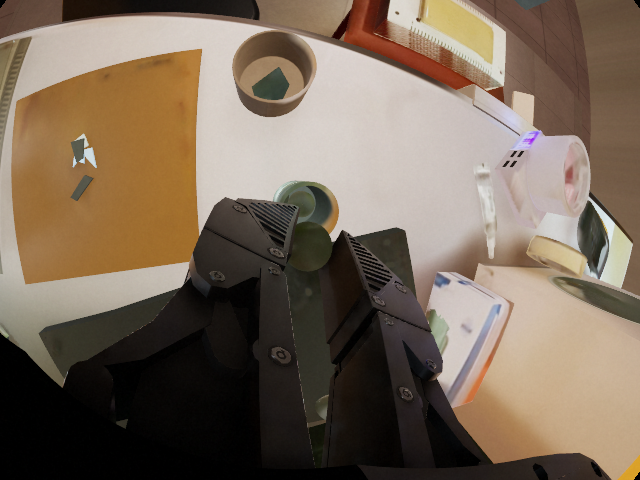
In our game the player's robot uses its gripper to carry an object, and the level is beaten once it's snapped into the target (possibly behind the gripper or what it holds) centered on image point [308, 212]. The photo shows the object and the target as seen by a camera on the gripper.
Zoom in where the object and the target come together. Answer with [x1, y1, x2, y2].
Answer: [220, 150, 390, 320]
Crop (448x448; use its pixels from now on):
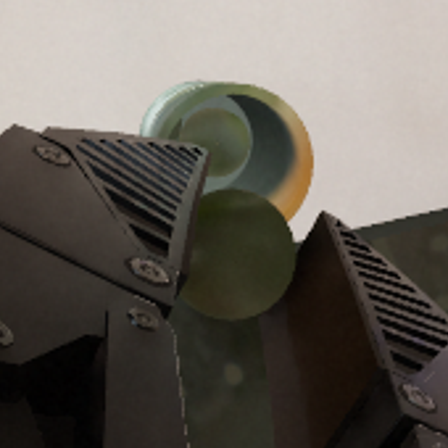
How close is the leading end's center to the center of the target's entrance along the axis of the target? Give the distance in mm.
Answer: Hard to tell from nearly end-on: probably 16 to 33 mm. A look from the side would help.
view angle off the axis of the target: 12°
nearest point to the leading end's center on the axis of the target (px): [251, 178]
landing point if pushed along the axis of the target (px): [216, 230]
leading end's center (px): [231, 251]
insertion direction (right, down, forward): [-0.21, -0.22, 0.95]
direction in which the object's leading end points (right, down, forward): [-0.01, -0.12, 0.99]
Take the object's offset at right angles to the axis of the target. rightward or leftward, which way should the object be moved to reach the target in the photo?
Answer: rightward
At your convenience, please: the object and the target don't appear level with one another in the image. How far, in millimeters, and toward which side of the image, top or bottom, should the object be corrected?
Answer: Toward the top, 15.0 mm
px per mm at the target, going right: 4.3
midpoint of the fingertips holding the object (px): [236, 239]
